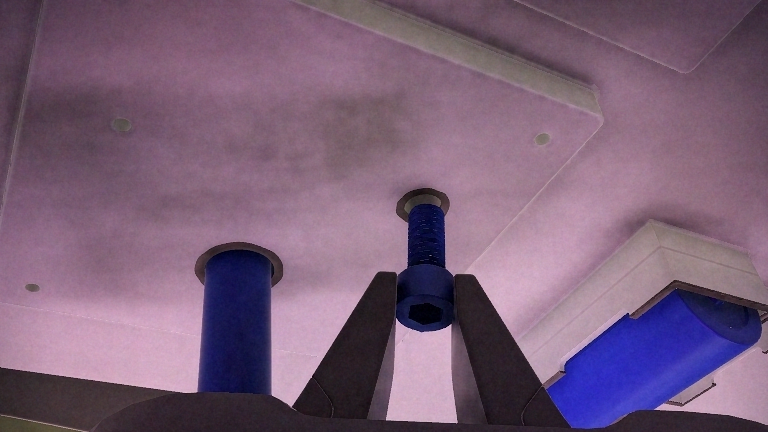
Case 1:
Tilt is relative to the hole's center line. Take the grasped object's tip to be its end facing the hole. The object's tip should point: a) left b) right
a

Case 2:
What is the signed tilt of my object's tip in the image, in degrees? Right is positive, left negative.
8°

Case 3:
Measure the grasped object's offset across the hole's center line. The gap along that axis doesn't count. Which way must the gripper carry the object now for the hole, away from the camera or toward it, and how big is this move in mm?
Away from the camera, 2 mm.

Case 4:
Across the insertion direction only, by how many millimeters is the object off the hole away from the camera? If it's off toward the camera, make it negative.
-2 mm

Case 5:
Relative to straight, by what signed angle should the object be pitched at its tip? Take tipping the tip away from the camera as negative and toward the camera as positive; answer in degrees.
+5°

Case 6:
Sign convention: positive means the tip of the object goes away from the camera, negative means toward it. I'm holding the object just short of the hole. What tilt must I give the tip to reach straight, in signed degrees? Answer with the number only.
-5
